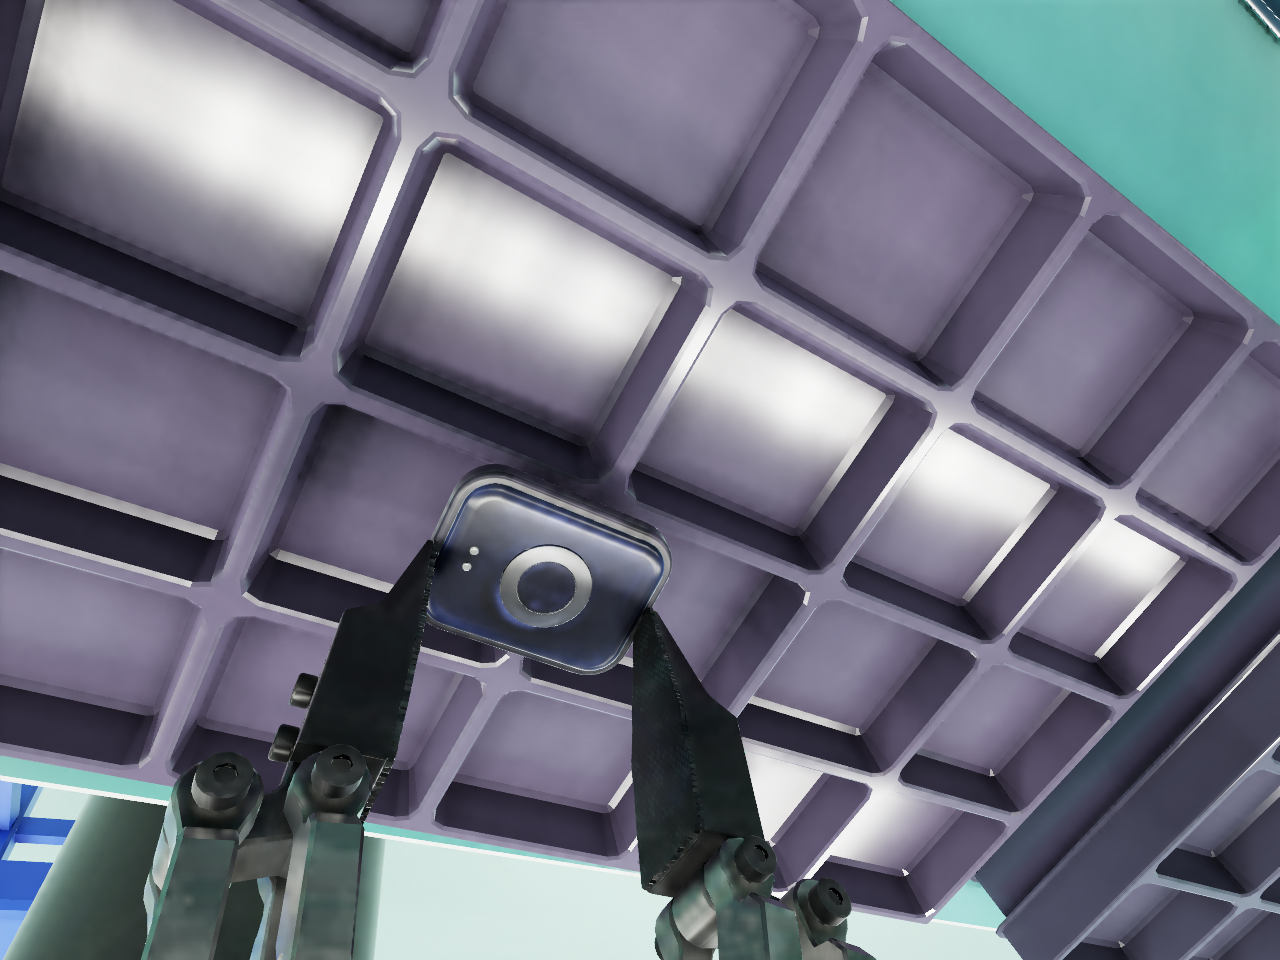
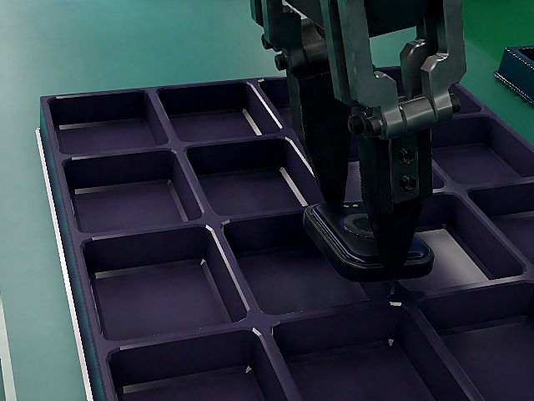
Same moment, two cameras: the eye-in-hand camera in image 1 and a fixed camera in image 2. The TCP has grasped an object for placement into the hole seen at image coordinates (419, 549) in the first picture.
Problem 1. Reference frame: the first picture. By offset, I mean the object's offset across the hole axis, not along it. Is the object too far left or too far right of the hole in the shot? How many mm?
Right, 28 mm
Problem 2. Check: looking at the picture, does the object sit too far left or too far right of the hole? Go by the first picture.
Too far right
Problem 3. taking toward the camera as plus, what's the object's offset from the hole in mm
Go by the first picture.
+4 mm
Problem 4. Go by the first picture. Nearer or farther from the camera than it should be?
nearer
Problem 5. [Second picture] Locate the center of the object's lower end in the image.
(364, 248)
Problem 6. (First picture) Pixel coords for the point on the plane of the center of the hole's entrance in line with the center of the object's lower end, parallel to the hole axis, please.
(536, 528)
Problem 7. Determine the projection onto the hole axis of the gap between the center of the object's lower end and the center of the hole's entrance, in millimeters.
17
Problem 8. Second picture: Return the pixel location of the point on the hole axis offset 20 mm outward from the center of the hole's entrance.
(306, 215)
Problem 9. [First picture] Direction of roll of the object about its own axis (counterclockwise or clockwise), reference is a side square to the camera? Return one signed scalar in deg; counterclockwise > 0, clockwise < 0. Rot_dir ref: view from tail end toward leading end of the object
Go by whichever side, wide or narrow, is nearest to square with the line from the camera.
-33
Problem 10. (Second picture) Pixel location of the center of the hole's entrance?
(303, 256)
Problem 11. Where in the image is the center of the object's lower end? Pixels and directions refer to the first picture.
(543, 565)
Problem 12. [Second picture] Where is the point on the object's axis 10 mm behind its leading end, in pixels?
(368, 226)
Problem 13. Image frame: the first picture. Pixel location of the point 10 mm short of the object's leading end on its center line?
(546, 586)
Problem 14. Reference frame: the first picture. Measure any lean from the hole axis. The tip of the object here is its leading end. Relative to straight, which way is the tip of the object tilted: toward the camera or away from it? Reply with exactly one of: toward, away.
away
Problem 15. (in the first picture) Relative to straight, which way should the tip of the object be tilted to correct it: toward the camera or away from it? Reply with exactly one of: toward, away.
toward
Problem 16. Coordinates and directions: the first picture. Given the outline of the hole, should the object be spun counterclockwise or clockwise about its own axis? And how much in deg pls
1° clockwise
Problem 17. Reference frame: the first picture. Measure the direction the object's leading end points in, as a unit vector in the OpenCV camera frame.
[-0.18, -0.35, 0.92]
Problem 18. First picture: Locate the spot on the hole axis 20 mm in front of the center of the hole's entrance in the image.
(415, 597)
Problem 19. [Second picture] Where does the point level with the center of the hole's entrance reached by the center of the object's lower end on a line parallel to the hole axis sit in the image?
(360, 283)
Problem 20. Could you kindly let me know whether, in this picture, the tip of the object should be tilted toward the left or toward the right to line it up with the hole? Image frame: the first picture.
The tip should be tilted toward the left.
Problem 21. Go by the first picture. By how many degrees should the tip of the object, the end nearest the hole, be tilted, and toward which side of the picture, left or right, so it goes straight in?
2° to the left
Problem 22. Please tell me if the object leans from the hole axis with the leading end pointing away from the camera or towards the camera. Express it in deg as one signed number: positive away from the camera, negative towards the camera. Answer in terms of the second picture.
-6
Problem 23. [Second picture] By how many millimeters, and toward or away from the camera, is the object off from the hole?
15 mm toward the camera.
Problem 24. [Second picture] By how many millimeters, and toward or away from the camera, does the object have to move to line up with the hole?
15 mm away from the camera.
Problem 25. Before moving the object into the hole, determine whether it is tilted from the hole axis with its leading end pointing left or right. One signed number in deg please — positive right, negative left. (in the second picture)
-2
